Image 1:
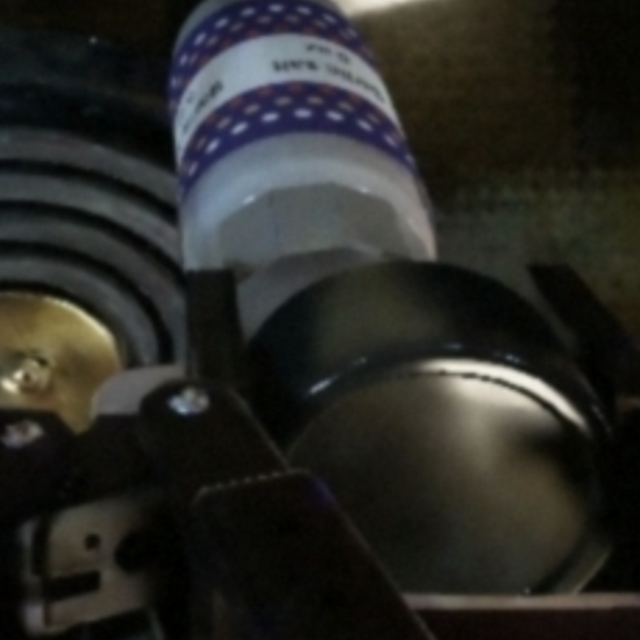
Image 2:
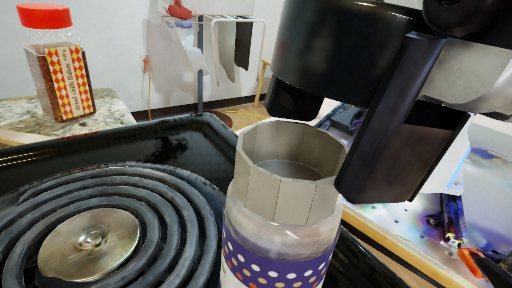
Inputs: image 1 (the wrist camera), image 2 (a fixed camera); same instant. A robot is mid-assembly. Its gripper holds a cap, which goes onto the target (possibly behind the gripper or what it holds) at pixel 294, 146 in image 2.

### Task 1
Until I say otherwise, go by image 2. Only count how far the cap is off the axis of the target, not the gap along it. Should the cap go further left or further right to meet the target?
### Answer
left

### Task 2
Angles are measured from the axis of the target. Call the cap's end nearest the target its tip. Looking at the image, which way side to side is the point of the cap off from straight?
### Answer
Left

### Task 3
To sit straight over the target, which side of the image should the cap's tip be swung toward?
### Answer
Right

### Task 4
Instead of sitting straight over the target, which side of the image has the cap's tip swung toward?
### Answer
Left

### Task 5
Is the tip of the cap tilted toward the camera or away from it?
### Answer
toward
